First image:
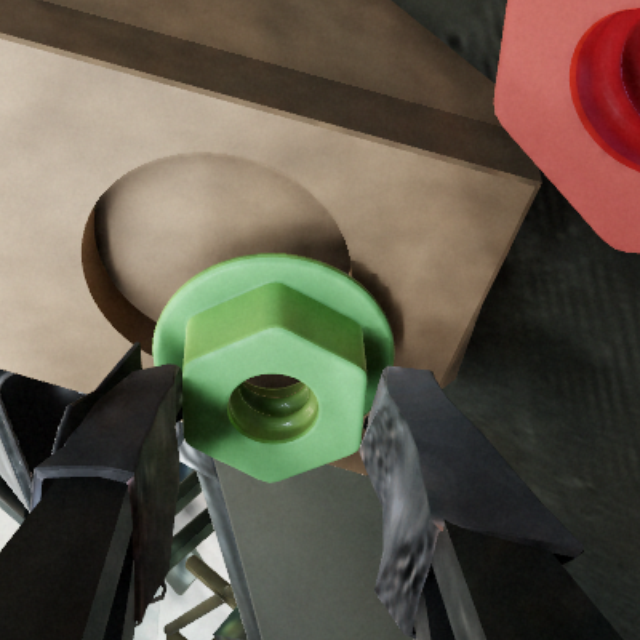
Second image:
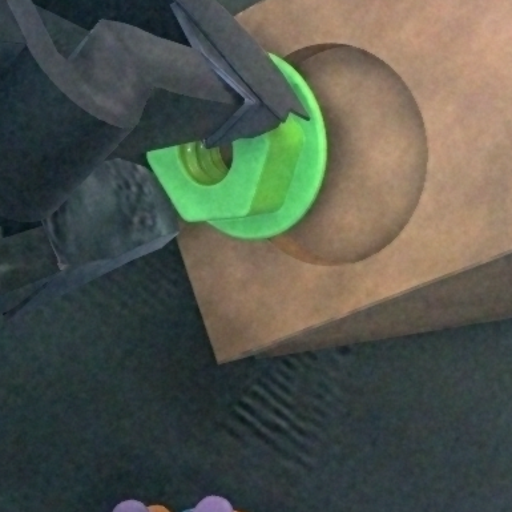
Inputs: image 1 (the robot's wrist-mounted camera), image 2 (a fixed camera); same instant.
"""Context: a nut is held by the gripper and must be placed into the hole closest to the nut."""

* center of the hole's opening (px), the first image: (213, 271)
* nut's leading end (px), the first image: (272, 349)
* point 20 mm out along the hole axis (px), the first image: (191, 360)
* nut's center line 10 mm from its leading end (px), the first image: (272, 395)
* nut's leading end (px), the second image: (249, 144)
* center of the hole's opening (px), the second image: (326, 155)
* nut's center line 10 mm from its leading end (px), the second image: (215, 148)
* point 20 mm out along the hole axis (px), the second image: (266, 156)
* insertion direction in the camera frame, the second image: [0.51, -0.07, 0.86]
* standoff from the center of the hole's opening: 5.2 mm
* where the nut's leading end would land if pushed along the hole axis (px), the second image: (265, 144)
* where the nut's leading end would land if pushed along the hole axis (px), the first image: (275, 327)
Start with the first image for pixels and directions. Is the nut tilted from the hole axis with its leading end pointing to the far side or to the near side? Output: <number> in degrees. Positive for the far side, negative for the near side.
3
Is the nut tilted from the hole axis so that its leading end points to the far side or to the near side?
far side
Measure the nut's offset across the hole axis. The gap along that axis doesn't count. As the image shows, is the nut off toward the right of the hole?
Yes
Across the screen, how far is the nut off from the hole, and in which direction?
10.6 mm to the right
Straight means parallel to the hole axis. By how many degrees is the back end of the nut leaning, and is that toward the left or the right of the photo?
6°, toward the right.
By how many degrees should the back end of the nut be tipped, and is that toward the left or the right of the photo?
6°, toward the left.
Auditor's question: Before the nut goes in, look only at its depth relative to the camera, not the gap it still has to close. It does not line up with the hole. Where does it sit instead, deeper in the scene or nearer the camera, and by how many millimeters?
Deeper in the scene, 7.9 mm
